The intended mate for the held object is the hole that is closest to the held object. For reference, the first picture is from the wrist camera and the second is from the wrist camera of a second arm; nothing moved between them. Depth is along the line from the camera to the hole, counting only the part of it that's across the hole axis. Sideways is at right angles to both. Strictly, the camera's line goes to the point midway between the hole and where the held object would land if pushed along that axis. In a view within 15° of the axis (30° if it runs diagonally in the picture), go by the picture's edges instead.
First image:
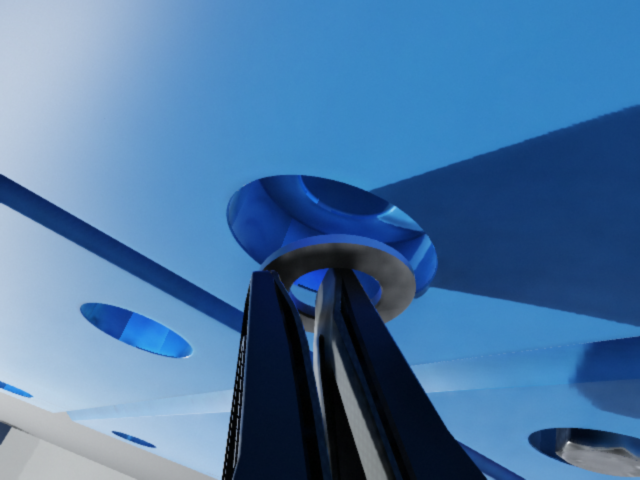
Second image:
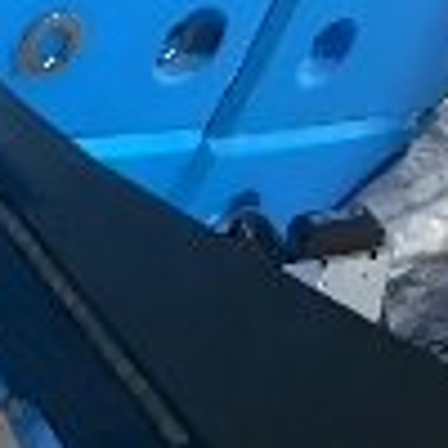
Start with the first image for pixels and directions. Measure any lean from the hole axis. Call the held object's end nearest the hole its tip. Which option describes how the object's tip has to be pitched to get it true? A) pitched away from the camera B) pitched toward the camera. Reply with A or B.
B
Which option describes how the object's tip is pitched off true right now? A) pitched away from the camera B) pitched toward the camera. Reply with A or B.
A
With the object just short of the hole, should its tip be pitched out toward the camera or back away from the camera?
Out toward the camera
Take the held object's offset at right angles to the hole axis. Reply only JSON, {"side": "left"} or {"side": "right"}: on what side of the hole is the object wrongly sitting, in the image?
{"side": "right"}
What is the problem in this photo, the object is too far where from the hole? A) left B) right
B
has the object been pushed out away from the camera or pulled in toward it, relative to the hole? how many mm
pushed out away from the camera, 4 mm
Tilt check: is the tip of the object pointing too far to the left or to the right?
left
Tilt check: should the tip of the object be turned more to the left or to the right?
right
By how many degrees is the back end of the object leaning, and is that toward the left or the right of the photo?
15.0°, toward the right.
